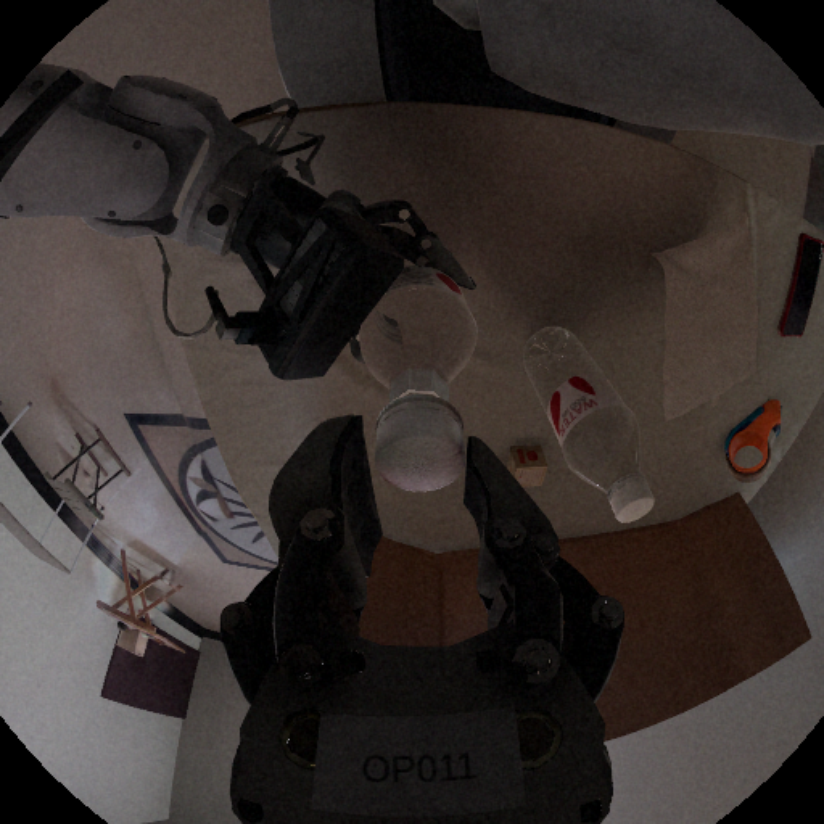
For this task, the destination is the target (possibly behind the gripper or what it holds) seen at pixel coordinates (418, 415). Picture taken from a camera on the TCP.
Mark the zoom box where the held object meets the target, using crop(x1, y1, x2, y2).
crop(320, 330, 490, 500)
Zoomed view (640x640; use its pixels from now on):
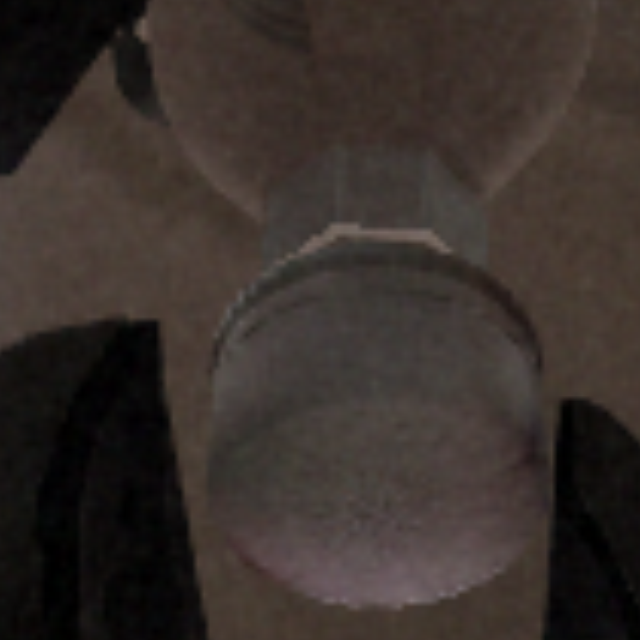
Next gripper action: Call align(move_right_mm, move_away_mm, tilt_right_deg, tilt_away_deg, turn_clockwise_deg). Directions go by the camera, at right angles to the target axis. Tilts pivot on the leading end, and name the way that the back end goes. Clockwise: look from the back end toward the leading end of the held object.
align(-0.4, 4.9, 0, -2, 0)
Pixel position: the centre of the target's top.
x=372, y=320
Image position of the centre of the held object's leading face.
x=376, y=370
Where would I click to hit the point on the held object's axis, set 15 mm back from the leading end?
x=377, y=480
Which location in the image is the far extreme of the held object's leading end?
x=375, y=478
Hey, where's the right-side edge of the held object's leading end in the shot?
x=540, y=369
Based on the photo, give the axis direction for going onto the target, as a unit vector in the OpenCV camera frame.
[0.02, -0.63, 0.77]
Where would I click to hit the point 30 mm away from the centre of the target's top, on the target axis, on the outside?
x=371, y=520
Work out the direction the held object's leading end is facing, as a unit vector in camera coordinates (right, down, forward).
[0.01, -0.66, 0.75]
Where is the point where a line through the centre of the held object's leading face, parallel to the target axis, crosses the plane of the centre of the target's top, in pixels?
x=376, y=286
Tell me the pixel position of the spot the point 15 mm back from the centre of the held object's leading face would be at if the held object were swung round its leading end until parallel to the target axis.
x=376, y=476
